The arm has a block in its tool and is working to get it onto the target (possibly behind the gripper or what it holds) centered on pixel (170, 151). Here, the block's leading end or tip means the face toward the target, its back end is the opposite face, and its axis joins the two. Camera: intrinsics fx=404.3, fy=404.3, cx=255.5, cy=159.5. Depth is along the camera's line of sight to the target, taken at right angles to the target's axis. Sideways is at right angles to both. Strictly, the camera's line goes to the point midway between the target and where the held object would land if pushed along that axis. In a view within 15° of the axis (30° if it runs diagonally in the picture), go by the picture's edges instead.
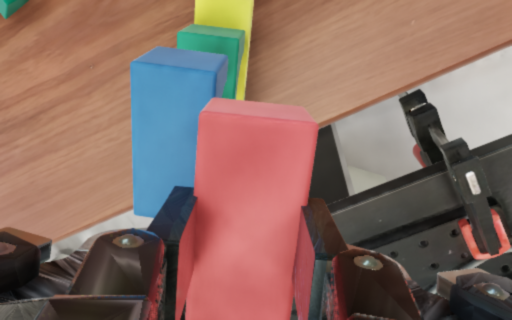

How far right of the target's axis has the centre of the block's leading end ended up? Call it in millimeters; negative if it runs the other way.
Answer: 29.8
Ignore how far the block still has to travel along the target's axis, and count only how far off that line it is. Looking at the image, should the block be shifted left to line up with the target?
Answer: Yes
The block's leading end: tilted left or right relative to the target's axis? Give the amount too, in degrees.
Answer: 1° left
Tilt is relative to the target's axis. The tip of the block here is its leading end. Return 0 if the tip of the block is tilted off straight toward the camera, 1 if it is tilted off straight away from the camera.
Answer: 1
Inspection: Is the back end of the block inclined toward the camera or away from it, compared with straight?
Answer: The back end is inclined 11° toward the camera.
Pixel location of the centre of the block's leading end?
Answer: [248, 192]
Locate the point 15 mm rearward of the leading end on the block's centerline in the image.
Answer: [248, 209]
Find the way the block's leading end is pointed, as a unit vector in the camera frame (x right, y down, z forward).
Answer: [-0.01, -0.27, 0.96]
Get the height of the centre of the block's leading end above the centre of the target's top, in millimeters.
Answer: 12.3
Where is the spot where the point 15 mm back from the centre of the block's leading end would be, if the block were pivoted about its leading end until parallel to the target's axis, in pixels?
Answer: [244, 217]
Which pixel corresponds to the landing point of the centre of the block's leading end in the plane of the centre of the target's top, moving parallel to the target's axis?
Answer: [251, 174]
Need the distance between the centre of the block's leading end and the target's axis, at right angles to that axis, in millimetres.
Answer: 30.0
